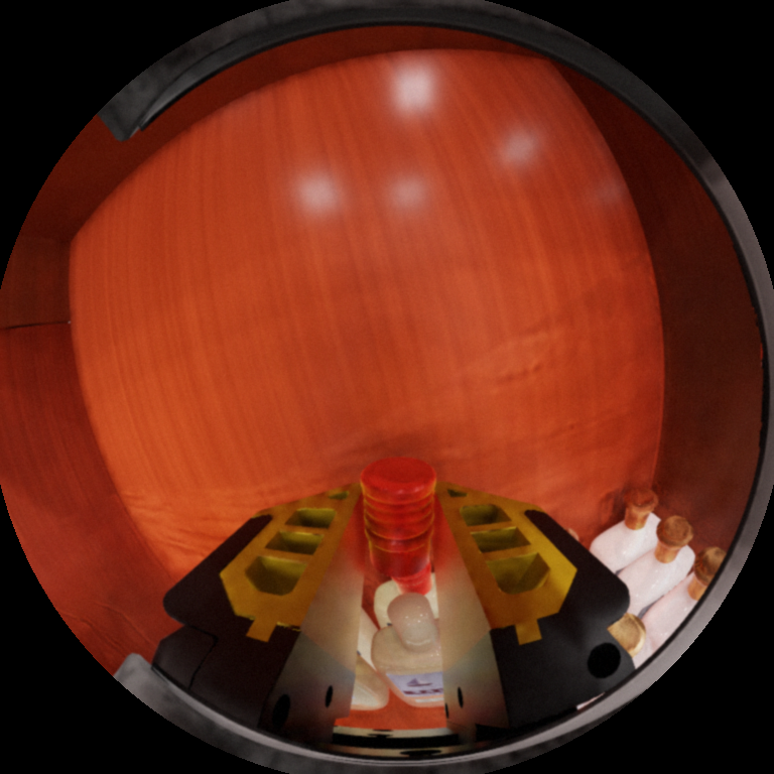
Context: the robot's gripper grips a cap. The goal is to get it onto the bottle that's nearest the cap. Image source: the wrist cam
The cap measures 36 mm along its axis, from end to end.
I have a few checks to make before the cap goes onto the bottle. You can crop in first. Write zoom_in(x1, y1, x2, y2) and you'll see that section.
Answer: zoom_in(260, 380, 500, 620)
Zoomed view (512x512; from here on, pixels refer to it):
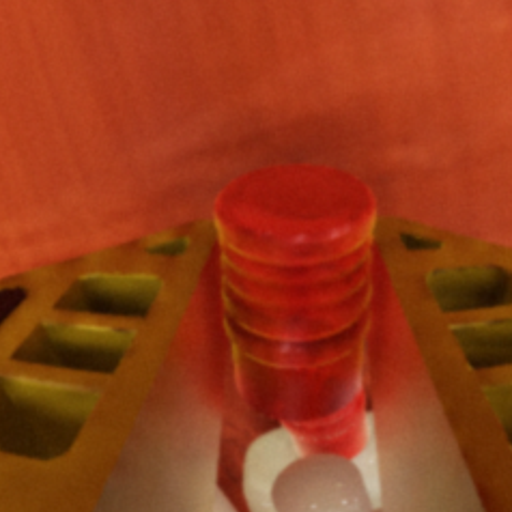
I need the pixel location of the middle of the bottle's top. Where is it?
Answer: (316,488)
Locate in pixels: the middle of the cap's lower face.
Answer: (298,379)
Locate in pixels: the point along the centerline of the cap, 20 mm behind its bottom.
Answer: (296,289)
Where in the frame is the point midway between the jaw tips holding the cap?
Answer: (295,244)
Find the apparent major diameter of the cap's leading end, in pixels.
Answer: 124 px
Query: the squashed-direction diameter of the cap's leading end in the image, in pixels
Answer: 84 px
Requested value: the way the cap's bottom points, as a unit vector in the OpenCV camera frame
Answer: [0.04, 0.98, 0.18]
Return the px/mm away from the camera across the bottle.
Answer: 3.8
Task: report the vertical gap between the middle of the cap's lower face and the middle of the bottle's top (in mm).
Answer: 31.9 mm
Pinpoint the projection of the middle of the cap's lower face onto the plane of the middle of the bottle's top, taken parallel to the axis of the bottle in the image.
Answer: (333,475)
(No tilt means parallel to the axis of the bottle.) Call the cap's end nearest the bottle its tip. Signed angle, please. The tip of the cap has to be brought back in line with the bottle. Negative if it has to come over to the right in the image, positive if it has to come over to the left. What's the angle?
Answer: -12°
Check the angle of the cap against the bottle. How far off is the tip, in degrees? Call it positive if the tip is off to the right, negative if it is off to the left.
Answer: -12°
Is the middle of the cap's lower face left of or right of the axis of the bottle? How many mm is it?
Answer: right, 3.9 mm
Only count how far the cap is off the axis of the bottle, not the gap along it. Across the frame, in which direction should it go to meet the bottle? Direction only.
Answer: left
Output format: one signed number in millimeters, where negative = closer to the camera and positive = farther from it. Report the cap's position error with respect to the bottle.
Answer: 1.7
